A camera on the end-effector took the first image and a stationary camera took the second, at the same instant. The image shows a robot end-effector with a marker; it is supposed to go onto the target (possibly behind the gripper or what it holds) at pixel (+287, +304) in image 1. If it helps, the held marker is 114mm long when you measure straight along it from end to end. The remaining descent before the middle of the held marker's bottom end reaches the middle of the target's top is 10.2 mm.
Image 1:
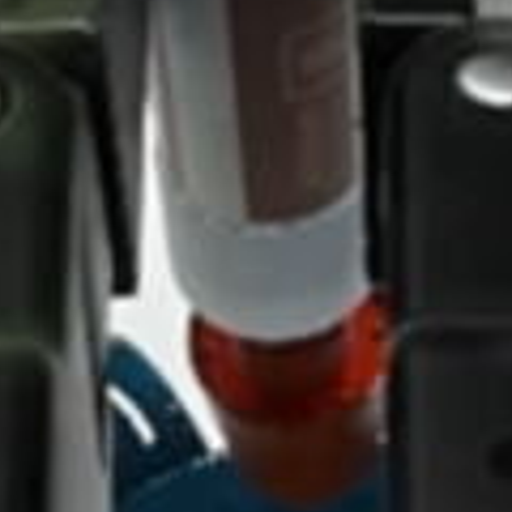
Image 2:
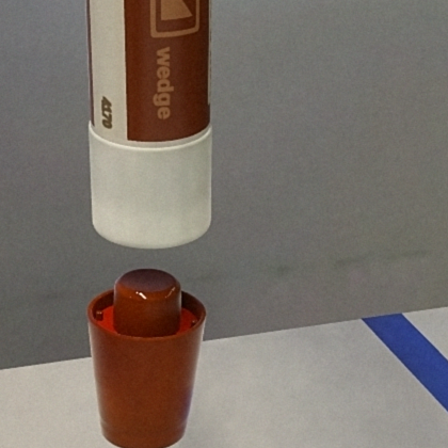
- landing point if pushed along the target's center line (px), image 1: (283, 305)
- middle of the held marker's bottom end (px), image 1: (275, 248)
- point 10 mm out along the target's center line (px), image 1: (280, 249)
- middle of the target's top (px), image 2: (148, 280)

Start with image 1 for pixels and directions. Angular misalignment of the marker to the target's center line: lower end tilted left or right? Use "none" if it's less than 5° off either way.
none

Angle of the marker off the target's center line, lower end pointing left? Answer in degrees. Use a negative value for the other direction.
1.6
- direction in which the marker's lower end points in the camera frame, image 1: [0.04, 0.57, 0.82]
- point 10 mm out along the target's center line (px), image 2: (149, 222)
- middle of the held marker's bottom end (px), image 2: (152, 221)
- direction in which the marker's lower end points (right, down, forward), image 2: [-0.07, 0.87, 0.49]

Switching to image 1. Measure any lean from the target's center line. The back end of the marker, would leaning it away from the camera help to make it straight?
No

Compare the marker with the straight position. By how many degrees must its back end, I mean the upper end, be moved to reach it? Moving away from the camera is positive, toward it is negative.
-3.7°
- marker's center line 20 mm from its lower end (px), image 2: (150, 101)
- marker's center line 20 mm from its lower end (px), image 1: (264, 110)
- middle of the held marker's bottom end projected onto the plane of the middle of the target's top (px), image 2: (150, 280)

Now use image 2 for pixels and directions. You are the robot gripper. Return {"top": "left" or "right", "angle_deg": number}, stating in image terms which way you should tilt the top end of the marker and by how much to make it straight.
{"top": "right", "angle_deg": 2.1}
